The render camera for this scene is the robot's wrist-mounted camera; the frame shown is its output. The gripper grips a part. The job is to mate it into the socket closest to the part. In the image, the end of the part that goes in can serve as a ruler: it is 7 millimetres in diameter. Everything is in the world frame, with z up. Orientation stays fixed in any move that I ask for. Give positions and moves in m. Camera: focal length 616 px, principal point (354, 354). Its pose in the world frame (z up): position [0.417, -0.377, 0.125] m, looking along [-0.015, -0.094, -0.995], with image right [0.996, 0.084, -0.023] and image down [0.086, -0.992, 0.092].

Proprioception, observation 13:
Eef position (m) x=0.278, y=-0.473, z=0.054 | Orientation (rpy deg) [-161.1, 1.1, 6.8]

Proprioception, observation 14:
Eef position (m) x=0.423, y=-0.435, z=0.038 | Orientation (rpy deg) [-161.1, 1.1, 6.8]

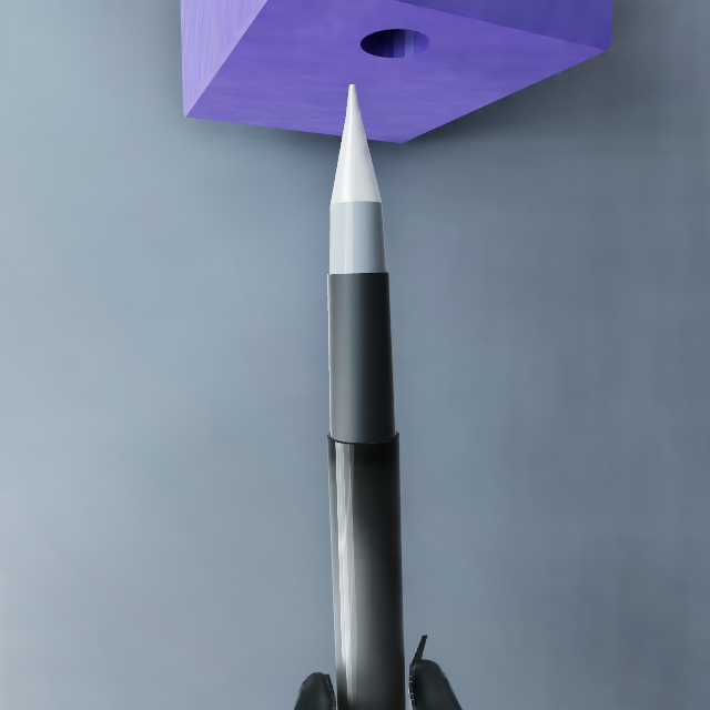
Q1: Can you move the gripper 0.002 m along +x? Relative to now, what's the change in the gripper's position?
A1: x=0.002, y=0.000, z=0.000
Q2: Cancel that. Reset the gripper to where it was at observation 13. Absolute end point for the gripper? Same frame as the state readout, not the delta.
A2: x=0.278, y=-0.473, z=0.054
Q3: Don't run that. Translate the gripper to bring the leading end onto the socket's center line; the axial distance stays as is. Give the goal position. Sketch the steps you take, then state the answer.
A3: Now at x=0.423, y=-0.435, z=0.038
Move by x=0.005, y=0.000, z=0.000
x: 0.423 + 0.005 = 0.428
y: -0.435 + 0.000 = -0.435
z: 0.038 + 0.000 = 0.038
So: x=0.428, y=-0.435, z=0.038
